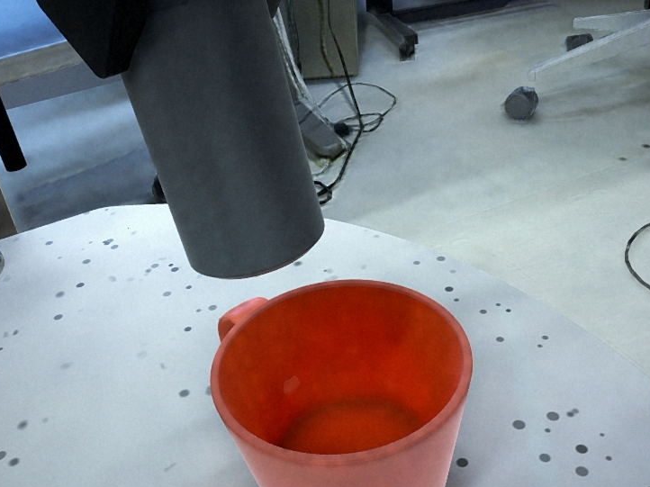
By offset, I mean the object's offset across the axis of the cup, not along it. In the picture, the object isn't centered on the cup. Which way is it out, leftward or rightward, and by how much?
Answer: Leftward, 13 mm
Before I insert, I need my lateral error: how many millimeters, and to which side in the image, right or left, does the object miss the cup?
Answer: 13 mm, left
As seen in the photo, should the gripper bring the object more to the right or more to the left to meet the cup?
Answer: It should bring it more to the right.
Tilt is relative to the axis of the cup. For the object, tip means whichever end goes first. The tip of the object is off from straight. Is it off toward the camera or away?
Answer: toward
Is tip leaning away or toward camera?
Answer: toward
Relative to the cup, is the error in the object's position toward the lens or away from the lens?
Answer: Away from the lens
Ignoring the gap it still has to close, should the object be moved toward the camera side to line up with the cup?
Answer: Yes
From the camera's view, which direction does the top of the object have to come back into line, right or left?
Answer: Right
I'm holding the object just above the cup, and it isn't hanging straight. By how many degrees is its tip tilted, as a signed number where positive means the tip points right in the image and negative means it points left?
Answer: 6°
